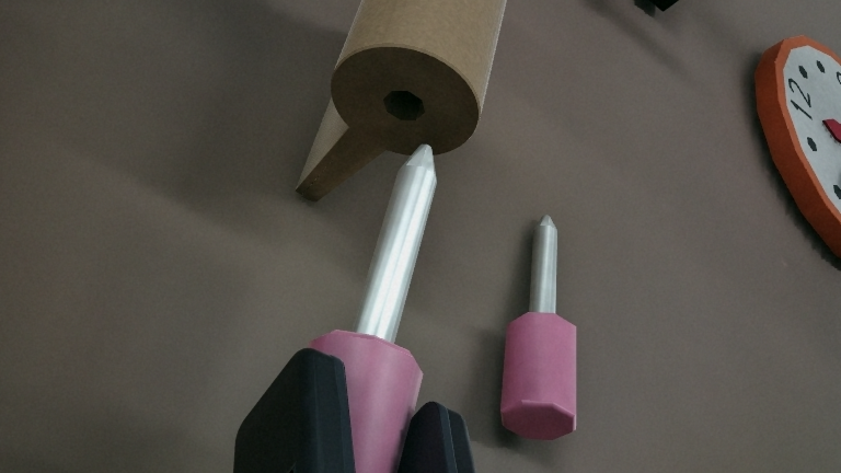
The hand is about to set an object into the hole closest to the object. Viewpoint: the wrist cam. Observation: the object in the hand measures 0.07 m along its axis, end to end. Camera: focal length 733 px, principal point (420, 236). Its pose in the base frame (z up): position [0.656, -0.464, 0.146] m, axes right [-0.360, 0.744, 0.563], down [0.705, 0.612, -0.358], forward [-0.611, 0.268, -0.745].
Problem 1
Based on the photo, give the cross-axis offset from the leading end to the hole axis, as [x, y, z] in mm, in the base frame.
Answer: [1.1, -5.7, -2.4]
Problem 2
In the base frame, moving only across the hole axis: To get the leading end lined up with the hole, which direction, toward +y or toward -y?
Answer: -y
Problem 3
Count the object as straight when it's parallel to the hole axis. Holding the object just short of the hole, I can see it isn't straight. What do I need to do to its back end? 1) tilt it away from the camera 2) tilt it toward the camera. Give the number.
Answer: 2
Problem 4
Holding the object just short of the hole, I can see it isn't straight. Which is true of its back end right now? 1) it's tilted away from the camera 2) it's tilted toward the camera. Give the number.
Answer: 1
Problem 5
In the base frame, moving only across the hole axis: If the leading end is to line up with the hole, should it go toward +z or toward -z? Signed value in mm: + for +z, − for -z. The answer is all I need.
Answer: -2
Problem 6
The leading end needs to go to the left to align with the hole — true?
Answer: Yes
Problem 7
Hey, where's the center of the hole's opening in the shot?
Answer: (404, 105)
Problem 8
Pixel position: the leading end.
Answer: (425, 146)
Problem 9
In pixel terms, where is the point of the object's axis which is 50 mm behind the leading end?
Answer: (355, 396)
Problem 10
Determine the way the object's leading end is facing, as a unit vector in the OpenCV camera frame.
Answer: [0.23, -0.86, 0.46]
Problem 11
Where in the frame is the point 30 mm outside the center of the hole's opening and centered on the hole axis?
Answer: (366, 228)
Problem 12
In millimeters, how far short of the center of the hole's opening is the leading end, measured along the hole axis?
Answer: 8 mm
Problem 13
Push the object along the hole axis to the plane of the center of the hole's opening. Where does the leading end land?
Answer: (434, 115)
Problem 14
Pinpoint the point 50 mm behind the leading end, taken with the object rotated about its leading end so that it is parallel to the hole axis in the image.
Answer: (360, 387)
